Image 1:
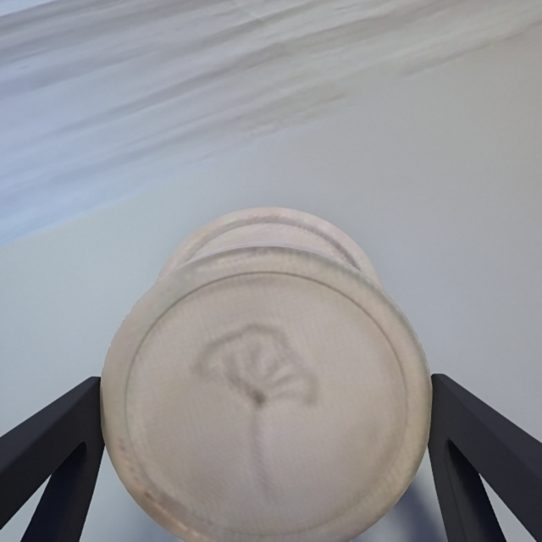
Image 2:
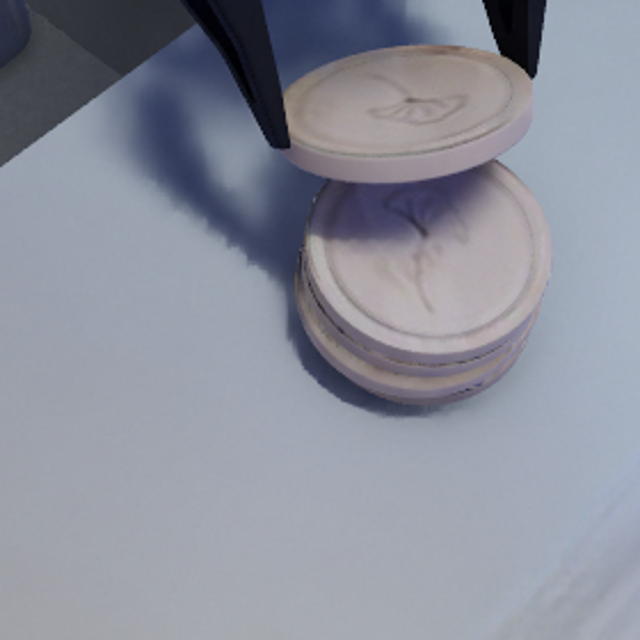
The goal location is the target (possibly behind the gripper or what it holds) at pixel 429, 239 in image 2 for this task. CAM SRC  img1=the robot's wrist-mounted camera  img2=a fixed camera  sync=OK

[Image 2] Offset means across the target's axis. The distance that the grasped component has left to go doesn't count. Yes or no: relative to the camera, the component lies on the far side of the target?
Yes

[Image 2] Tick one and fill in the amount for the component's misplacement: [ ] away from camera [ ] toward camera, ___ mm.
Away from camera, 25 mm

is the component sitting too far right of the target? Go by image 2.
no

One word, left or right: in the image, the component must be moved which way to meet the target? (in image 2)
right

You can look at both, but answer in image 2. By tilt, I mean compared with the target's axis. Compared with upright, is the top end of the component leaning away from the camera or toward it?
away

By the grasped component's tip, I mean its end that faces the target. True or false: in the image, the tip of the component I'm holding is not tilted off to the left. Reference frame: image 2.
True
